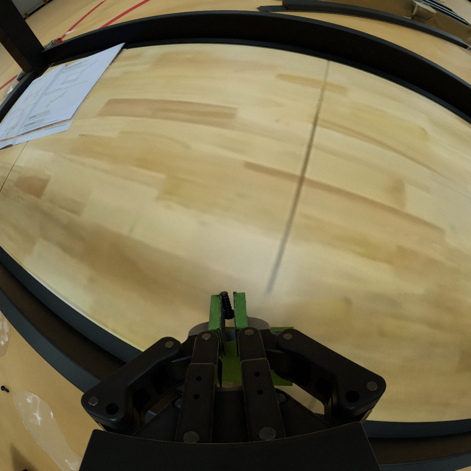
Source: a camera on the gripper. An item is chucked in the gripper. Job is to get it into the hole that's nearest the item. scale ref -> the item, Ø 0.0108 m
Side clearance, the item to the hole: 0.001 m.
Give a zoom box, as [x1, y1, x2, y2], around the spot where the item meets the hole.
[180, 260, 280, 360]
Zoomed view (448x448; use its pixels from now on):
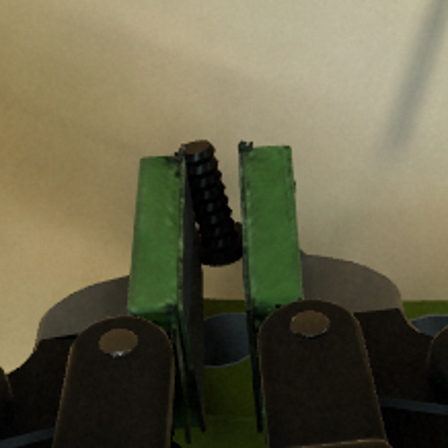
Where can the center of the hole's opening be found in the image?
(222, 339)
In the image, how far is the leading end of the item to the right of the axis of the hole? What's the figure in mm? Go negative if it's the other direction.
4
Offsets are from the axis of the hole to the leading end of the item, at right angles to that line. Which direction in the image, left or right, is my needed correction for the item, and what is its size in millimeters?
Left, 4 mm
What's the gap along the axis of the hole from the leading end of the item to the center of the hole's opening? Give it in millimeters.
11 mm
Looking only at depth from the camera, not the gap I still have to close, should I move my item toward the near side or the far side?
Toward the near side.
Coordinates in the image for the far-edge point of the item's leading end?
(221, 244)
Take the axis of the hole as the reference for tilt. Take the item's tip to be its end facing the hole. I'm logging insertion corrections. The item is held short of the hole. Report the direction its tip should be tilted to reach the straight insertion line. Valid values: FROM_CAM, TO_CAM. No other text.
FROM_CAM
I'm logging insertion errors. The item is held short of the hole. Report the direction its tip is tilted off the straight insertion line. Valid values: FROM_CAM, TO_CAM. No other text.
TO_CAM
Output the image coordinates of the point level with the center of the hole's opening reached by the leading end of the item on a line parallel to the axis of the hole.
(239, 313)
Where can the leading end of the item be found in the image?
(225, 257)
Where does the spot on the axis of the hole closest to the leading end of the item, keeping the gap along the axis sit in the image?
(206, 283)
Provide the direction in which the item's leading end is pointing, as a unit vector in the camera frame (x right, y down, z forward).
[0.23, 0.96, 0.15]
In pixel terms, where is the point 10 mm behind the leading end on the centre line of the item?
(209, 202)
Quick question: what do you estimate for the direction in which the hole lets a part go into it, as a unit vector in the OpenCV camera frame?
[0.20, 0.95, 0.26]
